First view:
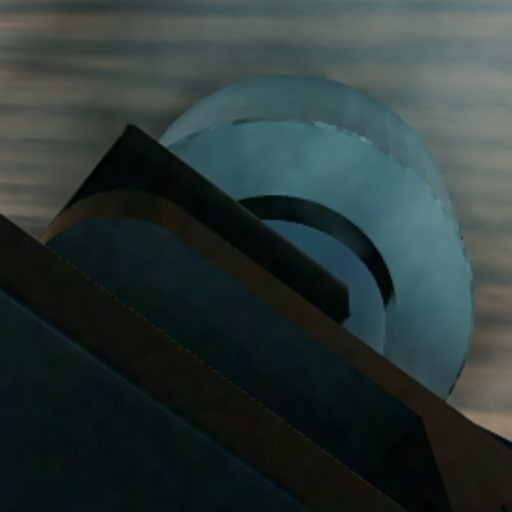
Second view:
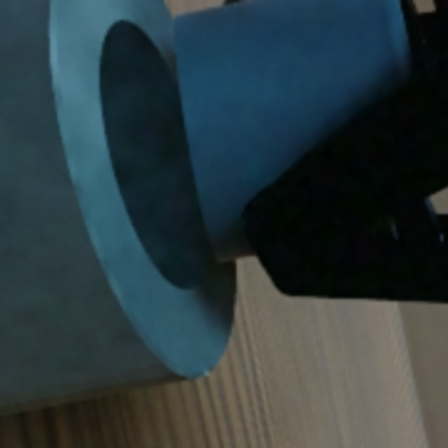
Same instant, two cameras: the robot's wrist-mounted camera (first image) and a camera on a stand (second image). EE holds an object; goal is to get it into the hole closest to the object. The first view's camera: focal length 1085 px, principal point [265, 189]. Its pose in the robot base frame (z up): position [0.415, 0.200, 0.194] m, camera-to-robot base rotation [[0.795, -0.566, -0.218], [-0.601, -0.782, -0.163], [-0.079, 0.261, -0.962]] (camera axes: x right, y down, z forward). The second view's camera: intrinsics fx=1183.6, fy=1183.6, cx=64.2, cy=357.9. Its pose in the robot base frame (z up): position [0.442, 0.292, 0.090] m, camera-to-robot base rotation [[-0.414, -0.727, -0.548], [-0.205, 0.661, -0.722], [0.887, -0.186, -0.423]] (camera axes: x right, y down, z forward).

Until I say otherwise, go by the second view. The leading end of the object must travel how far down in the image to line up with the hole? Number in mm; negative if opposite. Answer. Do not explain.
0.6
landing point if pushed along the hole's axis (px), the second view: [154, 153]
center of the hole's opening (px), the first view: [275, 310]
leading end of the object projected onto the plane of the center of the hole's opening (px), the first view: [277, 300]
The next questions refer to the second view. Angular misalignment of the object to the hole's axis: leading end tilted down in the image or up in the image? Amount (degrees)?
up, 5°
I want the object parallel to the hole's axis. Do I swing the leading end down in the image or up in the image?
down
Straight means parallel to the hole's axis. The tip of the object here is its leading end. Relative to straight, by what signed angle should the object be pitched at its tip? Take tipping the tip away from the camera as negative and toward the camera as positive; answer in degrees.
-12°
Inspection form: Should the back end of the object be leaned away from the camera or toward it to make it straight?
The back end should be leaned 12° toward the camera.
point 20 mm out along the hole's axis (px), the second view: [304, 115]
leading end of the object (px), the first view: [275, 315]
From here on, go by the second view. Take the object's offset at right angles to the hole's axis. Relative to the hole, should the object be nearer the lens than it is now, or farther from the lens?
Farther
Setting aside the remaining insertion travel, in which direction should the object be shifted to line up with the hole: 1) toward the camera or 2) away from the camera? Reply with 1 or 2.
2
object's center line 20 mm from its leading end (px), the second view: [355, 109]
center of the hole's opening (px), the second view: [159, 156]
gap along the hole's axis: 6.3 mm
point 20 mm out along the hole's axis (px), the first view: [265, 365]
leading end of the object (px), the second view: [198, 140]
